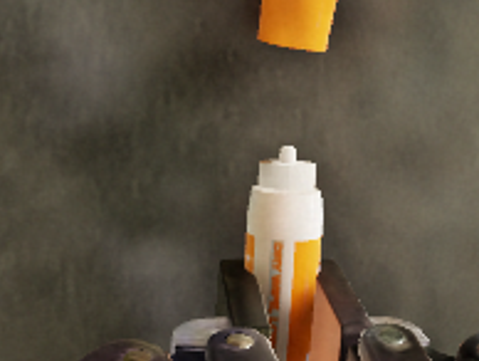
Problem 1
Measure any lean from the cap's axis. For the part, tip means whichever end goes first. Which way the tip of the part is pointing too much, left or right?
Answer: It points too much to the left.
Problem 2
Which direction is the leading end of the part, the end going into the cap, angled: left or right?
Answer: left
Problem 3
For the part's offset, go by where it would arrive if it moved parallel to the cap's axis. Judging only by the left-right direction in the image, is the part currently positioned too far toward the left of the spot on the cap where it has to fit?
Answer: No
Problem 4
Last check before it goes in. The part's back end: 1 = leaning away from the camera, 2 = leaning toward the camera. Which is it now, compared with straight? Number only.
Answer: 2
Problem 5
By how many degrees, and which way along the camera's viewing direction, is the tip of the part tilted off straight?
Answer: 9.2° away from the camera
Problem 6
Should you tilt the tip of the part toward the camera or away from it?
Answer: toward
